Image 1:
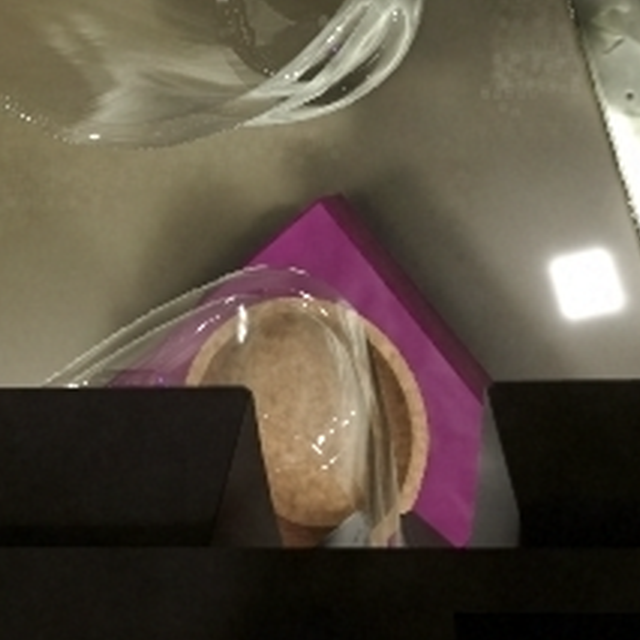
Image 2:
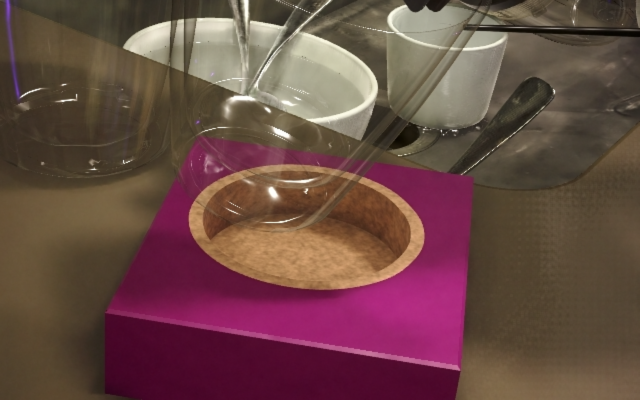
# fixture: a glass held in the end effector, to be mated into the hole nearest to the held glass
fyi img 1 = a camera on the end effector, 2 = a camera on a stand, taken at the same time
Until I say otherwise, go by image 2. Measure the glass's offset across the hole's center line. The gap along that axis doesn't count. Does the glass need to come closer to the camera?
Yes.
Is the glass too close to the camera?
No.
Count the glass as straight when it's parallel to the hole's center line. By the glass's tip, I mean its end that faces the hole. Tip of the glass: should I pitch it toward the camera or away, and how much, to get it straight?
Toward, 11°
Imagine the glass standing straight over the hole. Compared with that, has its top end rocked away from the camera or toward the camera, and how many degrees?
Toward the camera, 11 degrees.
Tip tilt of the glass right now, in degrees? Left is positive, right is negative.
+14°
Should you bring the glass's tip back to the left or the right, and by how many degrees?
The right, 14°
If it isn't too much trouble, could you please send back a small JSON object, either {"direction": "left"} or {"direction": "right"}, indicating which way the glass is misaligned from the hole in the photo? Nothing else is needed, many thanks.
{"direction": "left"}
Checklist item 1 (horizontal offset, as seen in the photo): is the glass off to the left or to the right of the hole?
Left
